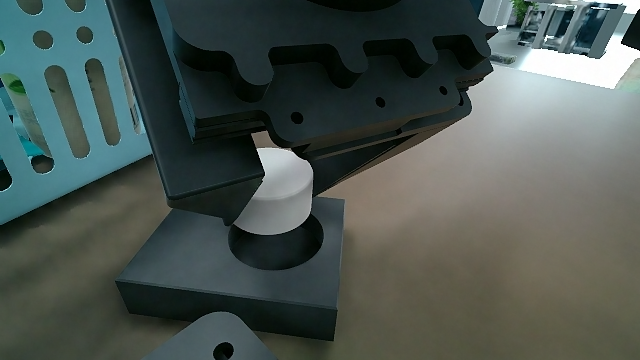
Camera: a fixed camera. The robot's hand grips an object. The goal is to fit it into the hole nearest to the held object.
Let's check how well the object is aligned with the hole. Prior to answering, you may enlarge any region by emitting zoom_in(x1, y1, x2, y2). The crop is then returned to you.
zoom_in(150, 100, 360, 310)
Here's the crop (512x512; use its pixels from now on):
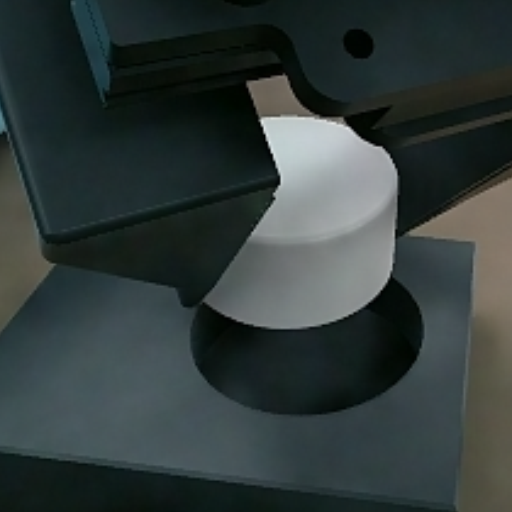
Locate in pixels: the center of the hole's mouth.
(308, 325)
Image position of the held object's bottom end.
(291, 254)
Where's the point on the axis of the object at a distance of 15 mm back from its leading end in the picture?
(290, 192)
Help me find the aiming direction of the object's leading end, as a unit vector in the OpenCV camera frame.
[-0.08, 0.80, 0.60]
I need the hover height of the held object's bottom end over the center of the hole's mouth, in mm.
5.3 mm
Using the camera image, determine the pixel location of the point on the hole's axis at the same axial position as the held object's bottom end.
(308, 302)
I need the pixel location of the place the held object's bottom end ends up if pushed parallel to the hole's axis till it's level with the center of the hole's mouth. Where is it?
(292, 276)
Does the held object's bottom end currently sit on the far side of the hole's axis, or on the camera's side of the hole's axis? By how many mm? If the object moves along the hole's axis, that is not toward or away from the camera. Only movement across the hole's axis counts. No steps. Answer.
far side, 14.2 mm
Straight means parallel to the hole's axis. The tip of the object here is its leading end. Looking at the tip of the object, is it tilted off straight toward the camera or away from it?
Away
